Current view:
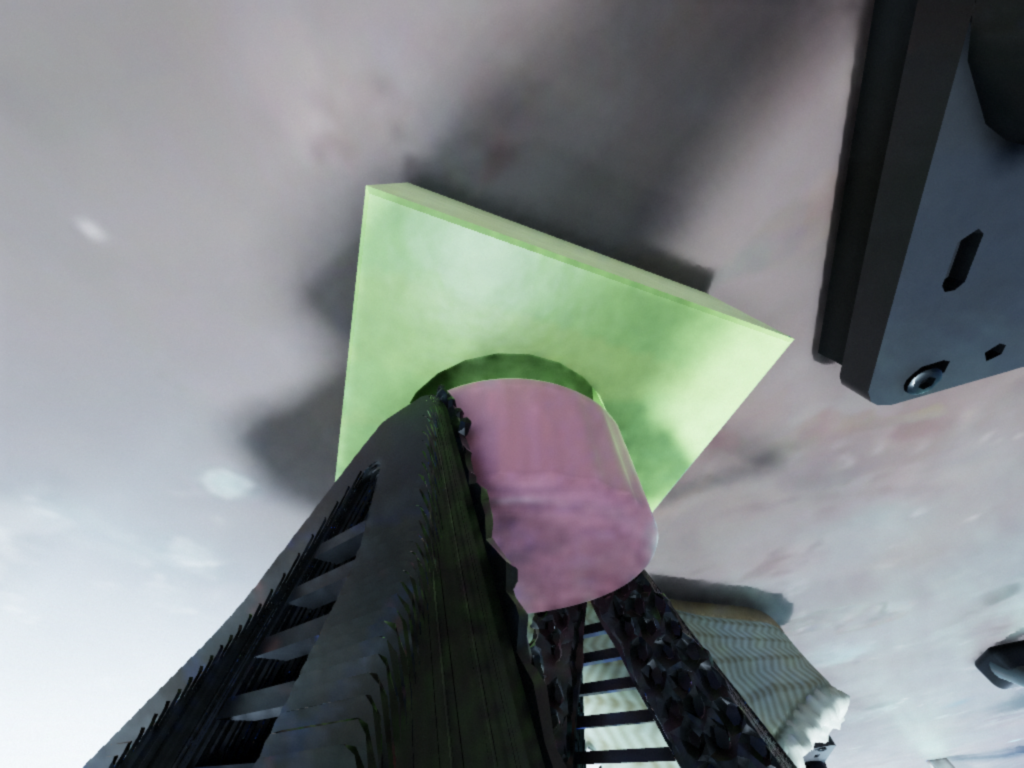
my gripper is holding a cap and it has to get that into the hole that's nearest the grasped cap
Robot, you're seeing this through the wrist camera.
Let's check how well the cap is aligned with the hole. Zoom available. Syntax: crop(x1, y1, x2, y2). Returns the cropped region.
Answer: crop(230, 210, 660, 640)
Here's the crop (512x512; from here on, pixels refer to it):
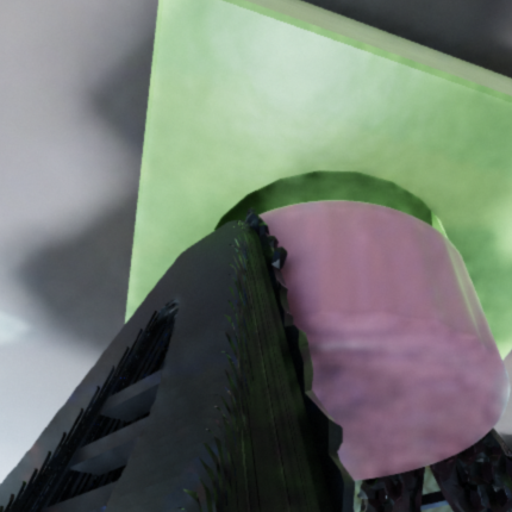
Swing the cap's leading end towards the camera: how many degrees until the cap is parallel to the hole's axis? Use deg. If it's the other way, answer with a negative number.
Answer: -9
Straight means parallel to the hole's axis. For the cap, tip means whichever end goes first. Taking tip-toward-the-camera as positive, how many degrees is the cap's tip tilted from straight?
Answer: 9 degrees
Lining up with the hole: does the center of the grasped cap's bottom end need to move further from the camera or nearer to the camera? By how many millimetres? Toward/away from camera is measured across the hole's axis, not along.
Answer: Further, 3.5 mm
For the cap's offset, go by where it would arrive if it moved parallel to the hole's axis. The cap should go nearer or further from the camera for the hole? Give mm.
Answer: Further, 3.5 mm.
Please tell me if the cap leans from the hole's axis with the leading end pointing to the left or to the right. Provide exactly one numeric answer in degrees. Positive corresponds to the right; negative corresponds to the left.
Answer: 1
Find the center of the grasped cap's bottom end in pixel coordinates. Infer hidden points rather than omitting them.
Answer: (329,295)
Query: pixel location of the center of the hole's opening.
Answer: (329,282)
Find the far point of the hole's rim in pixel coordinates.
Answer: (335,362)
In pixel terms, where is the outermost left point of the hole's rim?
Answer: (203,293)
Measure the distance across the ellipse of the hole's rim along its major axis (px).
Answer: 252 px
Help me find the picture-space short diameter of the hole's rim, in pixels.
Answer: 192 px
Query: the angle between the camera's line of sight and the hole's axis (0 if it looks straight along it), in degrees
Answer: 42°
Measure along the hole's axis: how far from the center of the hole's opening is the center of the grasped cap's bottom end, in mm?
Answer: 7.7 mm
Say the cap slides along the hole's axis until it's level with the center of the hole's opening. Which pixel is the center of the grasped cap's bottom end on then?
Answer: (327,270)
